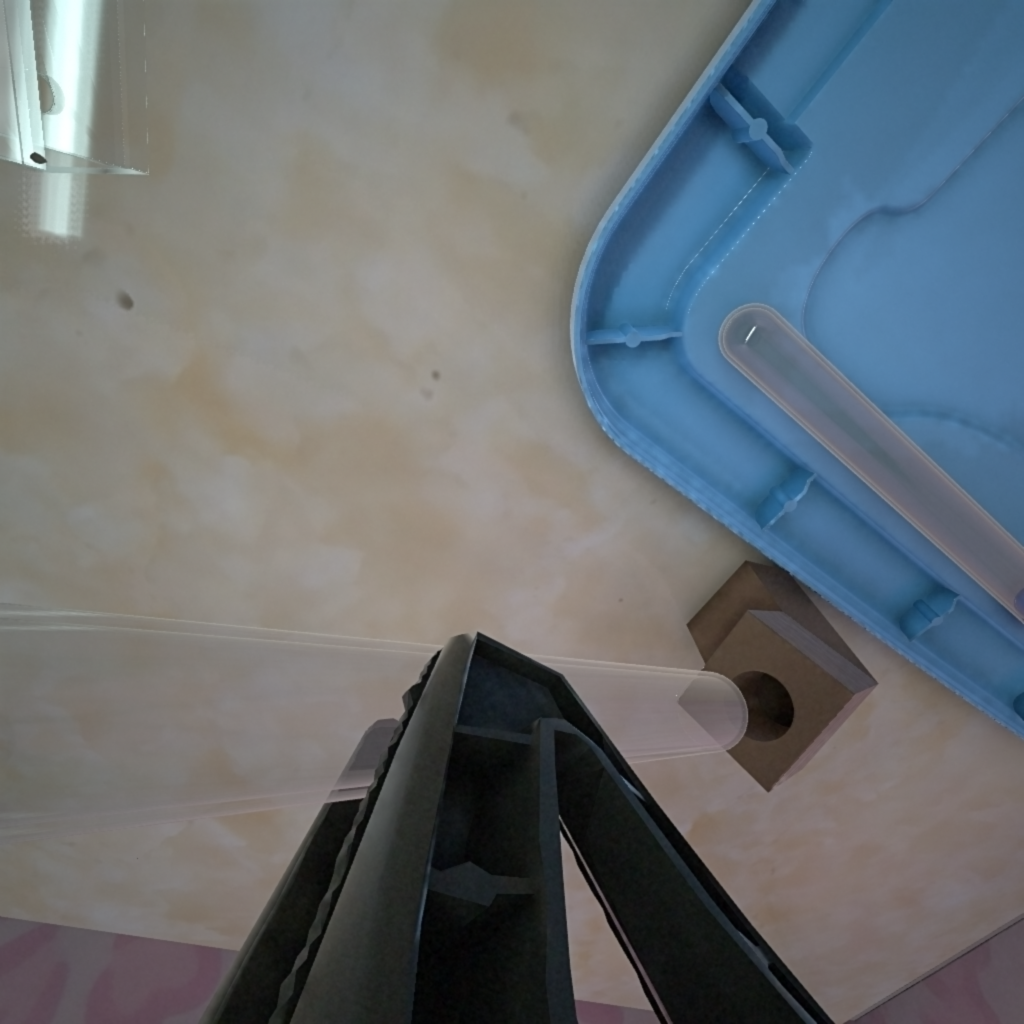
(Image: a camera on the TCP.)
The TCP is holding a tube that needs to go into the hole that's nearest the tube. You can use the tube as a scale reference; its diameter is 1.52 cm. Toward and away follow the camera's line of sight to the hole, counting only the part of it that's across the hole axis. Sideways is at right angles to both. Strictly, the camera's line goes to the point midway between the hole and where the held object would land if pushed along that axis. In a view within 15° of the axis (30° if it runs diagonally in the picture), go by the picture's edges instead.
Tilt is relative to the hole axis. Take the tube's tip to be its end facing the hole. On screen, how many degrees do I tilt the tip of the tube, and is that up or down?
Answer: 6°, up
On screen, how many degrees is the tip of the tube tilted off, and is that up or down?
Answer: 6°, down
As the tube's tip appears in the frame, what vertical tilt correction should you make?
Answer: Tip tilted up
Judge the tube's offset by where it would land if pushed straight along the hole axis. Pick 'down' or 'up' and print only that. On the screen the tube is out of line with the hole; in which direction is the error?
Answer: up
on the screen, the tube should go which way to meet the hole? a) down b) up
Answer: a
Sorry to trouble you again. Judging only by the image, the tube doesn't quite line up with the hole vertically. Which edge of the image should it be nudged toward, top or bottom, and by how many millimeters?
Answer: Bottom, 1.8 mm
